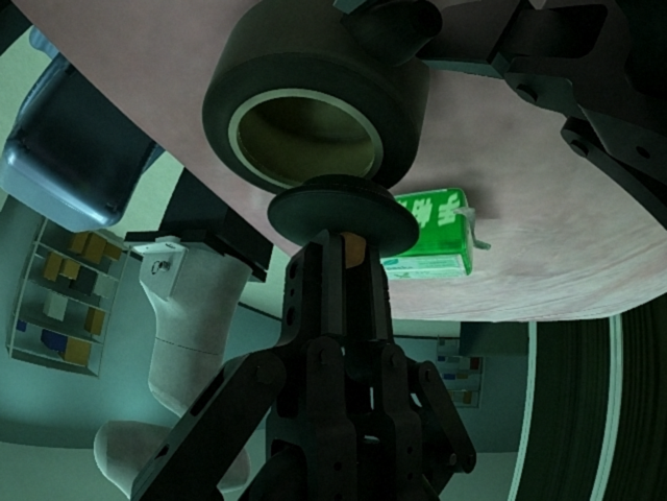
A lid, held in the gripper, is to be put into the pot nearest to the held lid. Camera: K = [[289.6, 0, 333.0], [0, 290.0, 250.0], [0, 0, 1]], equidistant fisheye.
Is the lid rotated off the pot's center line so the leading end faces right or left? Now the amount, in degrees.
right, 1°

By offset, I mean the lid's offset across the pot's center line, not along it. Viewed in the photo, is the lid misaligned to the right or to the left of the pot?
Right

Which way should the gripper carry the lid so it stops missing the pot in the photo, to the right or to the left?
It should carry it to the left.

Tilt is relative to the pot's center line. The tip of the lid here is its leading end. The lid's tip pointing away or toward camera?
toward

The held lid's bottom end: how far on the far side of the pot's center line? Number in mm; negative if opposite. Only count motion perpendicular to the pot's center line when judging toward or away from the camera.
+15.9
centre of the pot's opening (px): (303, 151)
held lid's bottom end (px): (346, 203)
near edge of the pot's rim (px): (308, 97)
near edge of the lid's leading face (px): (356, 175)
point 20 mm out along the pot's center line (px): (292, 194)
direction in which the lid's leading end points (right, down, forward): [0.16, -0.93, 0.34]
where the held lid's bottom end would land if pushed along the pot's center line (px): (349, 183)
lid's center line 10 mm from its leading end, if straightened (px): (343, 224)
